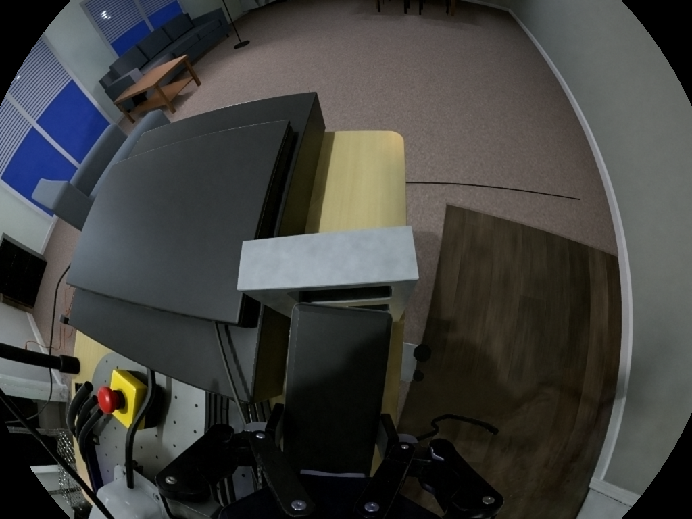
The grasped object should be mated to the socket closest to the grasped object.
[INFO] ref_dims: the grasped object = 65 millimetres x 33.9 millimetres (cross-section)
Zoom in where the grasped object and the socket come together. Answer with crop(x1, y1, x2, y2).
crop(170, 219, 470, 519)
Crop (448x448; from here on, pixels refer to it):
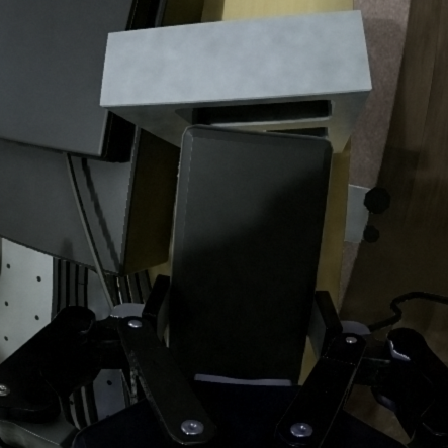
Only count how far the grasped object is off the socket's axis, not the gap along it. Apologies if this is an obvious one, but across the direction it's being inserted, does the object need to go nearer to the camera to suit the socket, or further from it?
nearer
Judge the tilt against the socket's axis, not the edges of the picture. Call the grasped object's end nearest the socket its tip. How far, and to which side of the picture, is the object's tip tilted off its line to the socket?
8° to the right
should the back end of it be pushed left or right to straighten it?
right
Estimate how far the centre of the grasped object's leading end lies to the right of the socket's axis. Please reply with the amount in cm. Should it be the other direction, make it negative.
0.04
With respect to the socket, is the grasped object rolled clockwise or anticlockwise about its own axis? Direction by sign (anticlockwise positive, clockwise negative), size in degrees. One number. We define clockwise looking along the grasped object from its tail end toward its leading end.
-11
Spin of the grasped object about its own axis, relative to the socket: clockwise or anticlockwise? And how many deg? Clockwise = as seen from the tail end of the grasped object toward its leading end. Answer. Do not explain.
clockwise, 11 degrees
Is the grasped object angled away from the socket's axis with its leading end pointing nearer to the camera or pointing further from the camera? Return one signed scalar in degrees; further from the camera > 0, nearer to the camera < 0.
-13
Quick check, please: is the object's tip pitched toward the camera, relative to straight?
Yes
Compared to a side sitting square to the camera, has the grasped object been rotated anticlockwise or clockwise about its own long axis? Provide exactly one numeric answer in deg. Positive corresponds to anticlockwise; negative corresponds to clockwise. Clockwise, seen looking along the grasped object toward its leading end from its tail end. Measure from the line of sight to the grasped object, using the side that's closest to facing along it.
-3
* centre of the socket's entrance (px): [257, 115]
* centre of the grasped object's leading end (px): [258, 131]
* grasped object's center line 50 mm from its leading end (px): [247, 236]
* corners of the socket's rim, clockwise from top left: [170, 108], [335, 98], [331, 119], [195, 127]
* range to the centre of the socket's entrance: 17.6 cm
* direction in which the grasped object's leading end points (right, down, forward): [0.10, -0.98, 0.16]
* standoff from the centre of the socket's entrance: 0.66 cm
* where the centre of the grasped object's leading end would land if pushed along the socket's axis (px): [257, 117]
